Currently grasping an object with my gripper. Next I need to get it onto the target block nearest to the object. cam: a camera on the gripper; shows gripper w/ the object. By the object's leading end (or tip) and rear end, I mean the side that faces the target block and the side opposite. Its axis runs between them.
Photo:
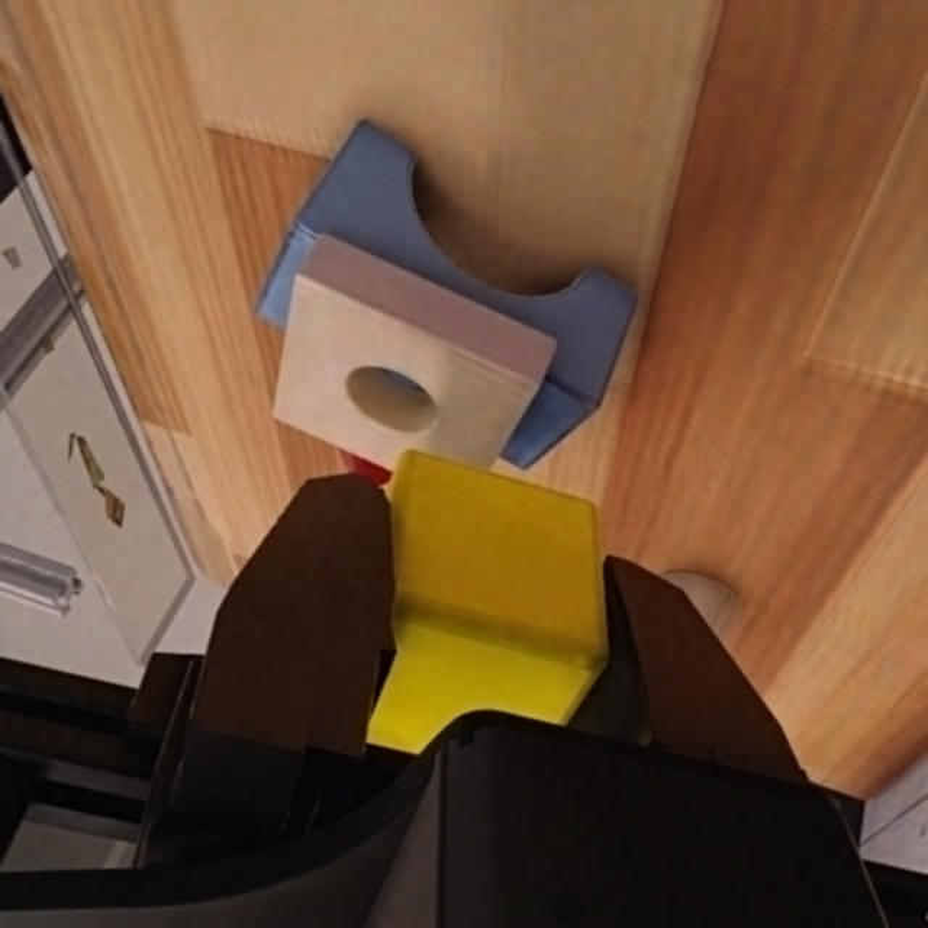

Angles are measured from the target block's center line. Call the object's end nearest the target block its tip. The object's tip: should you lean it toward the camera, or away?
toward
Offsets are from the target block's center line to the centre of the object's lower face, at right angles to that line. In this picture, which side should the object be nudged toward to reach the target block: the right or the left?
It should be nudged toward the left.
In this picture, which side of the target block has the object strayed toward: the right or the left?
It has strayed toward the right.
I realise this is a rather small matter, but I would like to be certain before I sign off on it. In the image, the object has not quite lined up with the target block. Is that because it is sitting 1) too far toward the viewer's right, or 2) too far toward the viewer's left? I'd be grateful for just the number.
1
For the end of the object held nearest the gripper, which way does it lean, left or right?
right
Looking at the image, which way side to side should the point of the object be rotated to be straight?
Right
